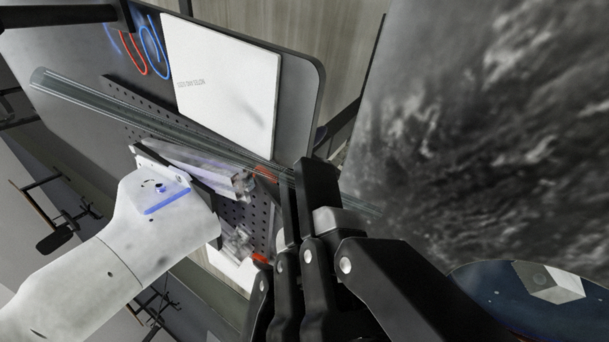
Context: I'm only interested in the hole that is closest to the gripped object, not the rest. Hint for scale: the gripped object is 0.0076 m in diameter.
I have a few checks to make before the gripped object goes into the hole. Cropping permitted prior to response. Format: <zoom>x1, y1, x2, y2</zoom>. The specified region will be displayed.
<zoom>250, 2, 590, 342</zoom>
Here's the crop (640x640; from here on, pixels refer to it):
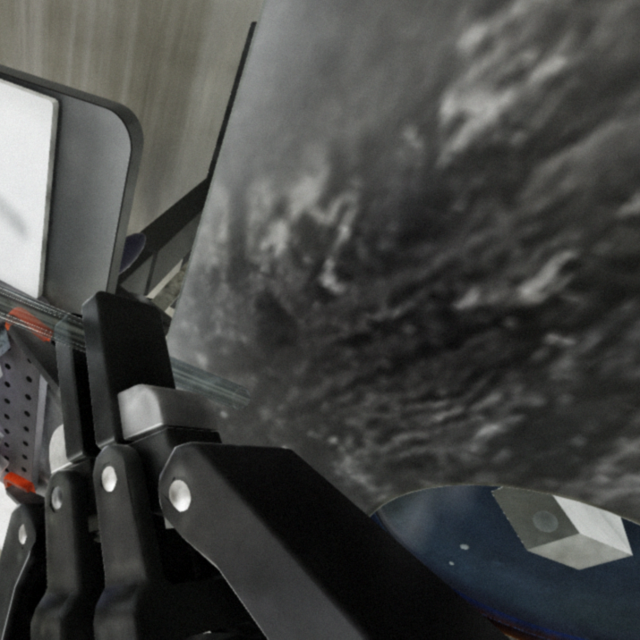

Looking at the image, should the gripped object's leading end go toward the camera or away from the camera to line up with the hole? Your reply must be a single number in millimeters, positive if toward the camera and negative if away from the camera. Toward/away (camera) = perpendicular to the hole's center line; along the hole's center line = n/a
0

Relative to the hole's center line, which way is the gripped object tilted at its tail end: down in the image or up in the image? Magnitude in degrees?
0°
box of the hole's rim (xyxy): [532, 511, 558, 532]
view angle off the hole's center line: 25°
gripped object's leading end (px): (241, 398)
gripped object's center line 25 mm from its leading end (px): (180, 374)

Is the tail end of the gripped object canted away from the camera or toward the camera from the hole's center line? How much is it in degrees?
7° toward

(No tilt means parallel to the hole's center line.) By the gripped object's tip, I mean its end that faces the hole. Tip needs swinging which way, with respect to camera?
Toward the camera.
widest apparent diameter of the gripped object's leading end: 25 px
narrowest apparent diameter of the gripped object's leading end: 18 px
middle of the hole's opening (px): (545, 521)
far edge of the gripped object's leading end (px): (232, 395)
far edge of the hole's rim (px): (533, 516)
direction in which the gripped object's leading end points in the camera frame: [0.82, 0.35, 0.44]
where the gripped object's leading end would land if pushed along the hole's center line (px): (544, 523)
